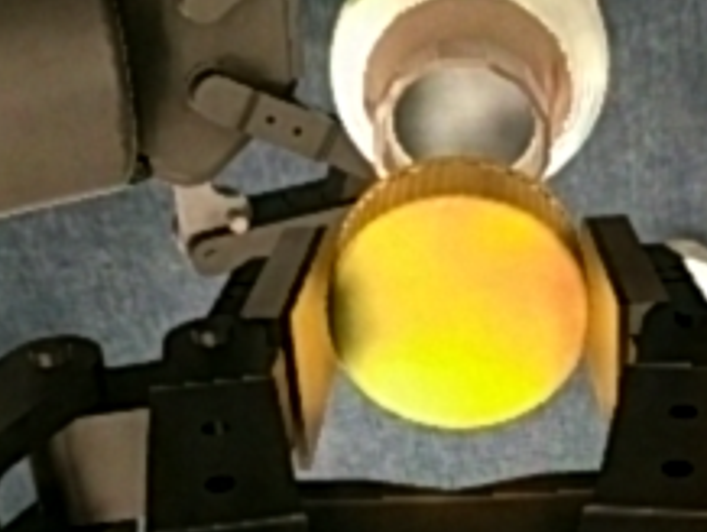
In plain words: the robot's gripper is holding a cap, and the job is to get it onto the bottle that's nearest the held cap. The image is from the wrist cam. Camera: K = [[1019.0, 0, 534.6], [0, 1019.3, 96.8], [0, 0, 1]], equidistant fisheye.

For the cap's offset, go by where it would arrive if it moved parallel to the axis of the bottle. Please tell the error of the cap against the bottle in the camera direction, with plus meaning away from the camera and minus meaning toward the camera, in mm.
+8.7 mm
